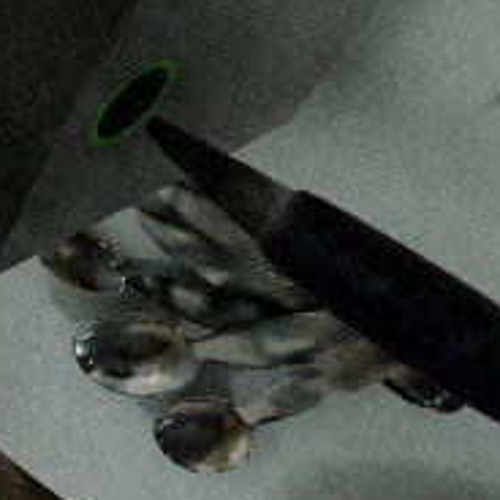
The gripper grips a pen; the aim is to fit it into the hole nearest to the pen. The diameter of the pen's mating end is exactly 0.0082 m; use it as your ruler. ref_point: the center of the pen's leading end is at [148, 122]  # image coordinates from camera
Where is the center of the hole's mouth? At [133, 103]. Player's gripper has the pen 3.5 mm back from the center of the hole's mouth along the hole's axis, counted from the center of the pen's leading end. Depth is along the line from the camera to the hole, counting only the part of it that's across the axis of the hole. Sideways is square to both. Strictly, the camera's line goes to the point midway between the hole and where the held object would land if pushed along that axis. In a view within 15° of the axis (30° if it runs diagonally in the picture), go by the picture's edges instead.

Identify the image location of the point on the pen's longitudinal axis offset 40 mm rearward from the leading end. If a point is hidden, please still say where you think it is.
[472, 349]
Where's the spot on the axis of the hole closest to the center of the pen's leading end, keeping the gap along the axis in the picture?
[155, 125]
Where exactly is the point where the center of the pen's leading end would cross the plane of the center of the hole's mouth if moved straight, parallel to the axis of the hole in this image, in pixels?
[126, 98]
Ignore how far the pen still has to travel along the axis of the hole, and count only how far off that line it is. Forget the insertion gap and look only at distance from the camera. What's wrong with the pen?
Too close to the camera.
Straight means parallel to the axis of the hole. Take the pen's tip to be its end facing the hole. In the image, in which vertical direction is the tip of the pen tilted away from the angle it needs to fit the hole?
Down
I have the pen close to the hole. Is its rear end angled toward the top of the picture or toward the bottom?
Top
